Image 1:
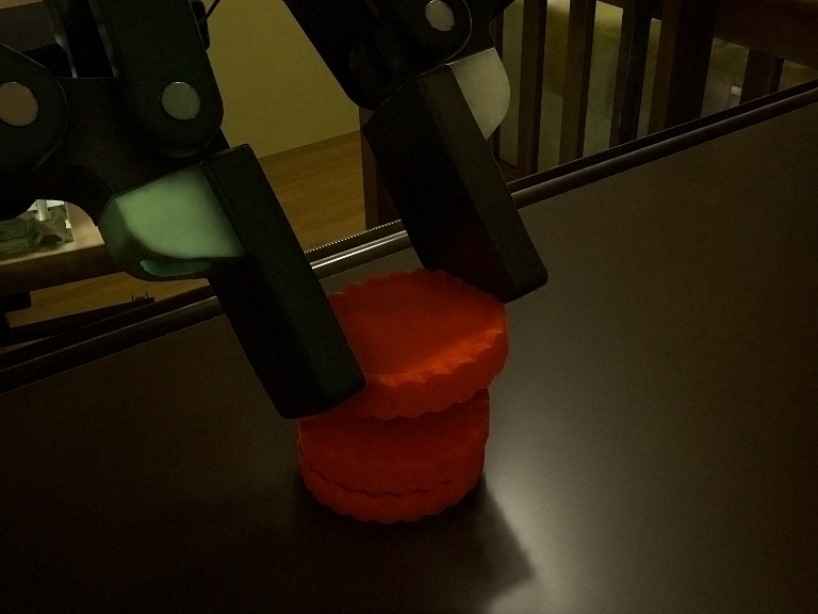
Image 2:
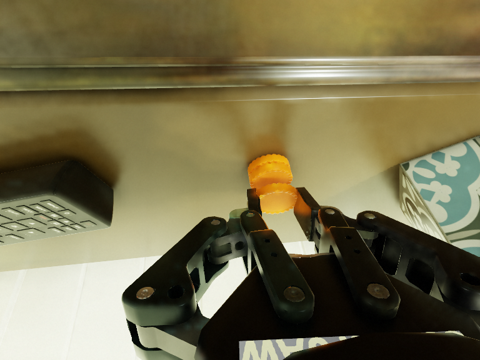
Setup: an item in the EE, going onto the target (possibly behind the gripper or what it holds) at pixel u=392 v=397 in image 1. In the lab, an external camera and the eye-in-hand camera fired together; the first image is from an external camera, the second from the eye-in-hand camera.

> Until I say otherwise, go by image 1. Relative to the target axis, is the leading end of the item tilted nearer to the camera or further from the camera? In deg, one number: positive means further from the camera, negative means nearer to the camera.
-1
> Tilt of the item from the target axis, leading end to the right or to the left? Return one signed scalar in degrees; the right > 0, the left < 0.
6
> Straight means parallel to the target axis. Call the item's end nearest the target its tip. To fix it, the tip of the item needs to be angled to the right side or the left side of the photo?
It needs to be angled to the left side.
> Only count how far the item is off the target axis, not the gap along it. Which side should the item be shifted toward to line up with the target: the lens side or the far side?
the far side
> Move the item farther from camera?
Yes
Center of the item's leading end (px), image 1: (407, 355)
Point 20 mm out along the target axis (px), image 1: (387, 294)
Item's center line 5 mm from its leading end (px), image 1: (403, 329)
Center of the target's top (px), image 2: (271, 182)
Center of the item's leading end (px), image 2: (275, 195)
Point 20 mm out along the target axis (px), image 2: (277, 206)
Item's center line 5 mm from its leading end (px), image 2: (276, 201)
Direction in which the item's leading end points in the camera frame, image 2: [-0.04, -0.79, 0.61]
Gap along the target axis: 9.5 mm
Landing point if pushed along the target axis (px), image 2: (272, 184)
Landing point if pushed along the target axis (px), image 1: (409, 403)
